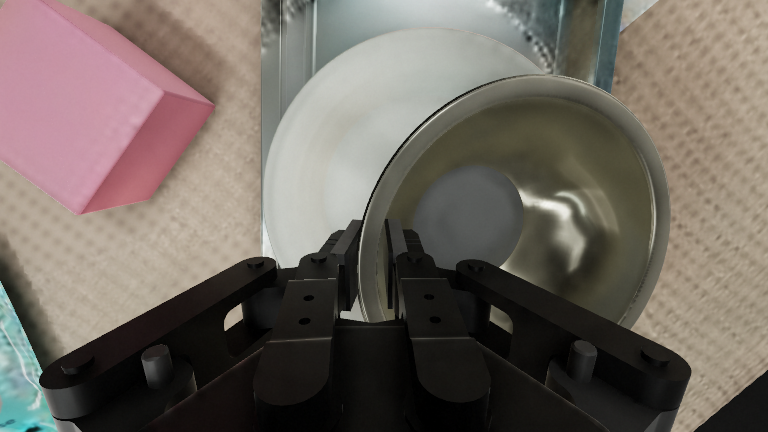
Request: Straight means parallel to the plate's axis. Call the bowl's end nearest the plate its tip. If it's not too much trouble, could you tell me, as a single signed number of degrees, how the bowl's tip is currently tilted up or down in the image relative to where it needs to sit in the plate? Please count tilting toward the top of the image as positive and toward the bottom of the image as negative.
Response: +3°
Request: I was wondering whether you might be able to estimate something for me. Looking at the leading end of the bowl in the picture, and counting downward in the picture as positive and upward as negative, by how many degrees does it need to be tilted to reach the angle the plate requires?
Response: +3°
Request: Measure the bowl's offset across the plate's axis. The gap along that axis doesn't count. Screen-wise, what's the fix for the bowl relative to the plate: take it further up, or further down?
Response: Take it further up on the screen.
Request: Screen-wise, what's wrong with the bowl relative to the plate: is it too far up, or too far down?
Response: It's too far down on the screen.
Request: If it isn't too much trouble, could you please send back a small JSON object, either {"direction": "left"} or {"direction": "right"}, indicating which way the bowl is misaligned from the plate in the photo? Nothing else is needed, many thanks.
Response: {"direction": "right"}
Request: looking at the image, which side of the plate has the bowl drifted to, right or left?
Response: right
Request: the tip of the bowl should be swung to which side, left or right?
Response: right
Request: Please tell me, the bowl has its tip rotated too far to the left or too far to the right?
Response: Too far to the left.
